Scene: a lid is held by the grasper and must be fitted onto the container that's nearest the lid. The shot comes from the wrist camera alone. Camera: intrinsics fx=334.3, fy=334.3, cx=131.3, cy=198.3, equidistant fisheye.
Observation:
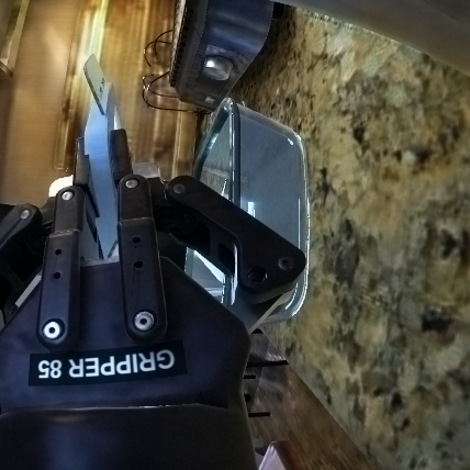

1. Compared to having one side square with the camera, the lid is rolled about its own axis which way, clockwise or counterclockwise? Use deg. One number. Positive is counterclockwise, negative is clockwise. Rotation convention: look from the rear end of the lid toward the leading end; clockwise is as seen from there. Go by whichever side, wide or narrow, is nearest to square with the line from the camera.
-32
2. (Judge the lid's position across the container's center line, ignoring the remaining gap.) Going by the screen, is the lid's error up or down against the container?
The error is up on the screen.
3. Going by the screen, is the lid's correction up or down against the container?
The correction is down on the screen.
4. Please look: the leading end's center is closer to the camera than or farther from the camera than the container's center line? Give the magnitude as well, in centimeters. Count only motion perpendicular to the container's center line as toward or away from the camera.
Can't tell exactly from this view: somewhere between 1.90 cm closer and 0.10 cm farther. I'd look again from closer, or from another side.
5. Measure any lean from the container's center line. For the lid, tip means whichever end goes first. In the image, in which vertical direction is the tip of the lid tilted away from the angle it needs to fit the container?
Up
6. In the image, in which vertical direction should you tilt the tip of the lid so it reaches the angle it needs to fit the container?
Down
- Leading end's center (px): [128, 207]
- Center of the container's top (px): [202, 225]
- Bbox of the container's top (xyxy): [179, 79, 230, 347]
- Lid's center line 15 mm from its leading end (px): [109, 209]
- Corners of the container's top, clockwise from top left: [230, 79], [218, 347], [179, 320], [192, 165]
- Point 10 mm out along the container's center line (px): [190, 224]
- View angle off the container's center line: 80°
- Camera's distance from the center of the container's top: 26.8 cm
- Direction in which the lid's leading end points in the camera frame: [0.99, -0.14, -0.04]
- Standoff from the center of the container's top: 5.94 cm
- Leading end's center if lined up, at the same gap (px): [128, 217]
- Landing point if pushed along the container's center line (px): [206, 215]
